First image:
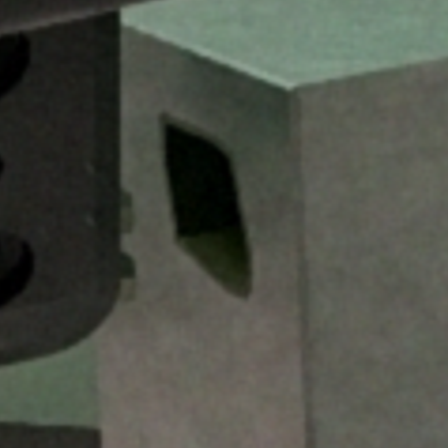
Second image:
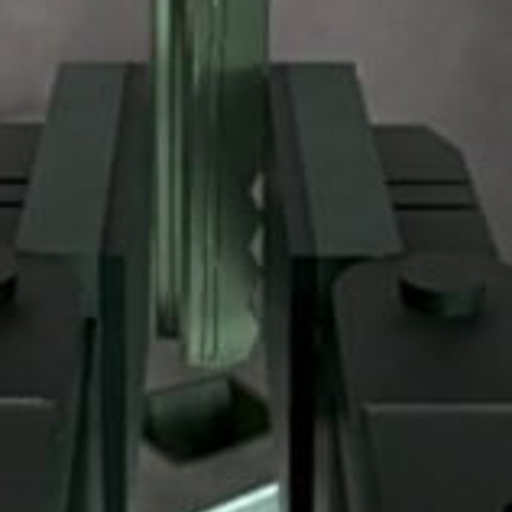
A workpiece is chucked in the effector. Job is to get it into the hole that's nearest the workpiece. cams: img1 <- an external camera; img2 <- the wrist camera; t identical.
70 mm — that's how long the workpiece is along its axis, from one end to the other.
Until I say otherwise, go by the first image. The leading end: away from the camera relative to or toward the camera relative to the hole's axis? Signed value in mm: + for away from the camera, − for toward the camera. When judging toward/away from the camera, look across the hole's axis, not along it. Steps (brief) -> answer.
The first image: leading end at [134, 239], hole at [205, 206]
The second image: leading end at [200, 351], hole at [199, 417]
Let g be the gap along the axis, d the offset away from the first image's camera, and s the offset downward in the first image
s ≈ 1.2 mm
In the first image it looks 5.0 mm out along the axis: 0.89 g + 0.46 d = 5.0
In the second image it looks 1.0 mm across the axis (right is positive): 0.8 d - 0.6 s = 1.0
Solving: g = 4.5 mm, d = 2.2 mm
Final answer: 2.2
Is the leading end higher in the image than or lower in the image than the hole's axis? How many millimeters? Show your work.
Leading end at [134, 239], hole at [205, 206]
Gap along the axis ≈ 4.5 mm
Pushed straight in, it lands at [195, 227]
Its miss has a component of 18.4 px down in the image
Scale that way ≈ 15.37 px/mm
Offset = 18.4 / 15.37 = 1.2 mm
Final answer: lower, 1.2 mm
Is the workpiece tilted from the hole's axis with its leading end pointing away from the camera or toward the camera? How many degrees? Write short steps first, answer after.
If it were straight, the workpiece would be seen about 64° from end-on
It's seen about 70° from end-on
Its tail end leans 70 - 64 = 6° away from the camera, so its leading end points toward the camera
Final answer: toward, 6°
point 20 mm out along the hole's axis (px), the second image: [163, 204]
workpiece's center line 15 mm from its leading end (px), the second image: [203, 191]
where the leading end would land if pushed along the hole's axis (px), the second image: [208, 397]
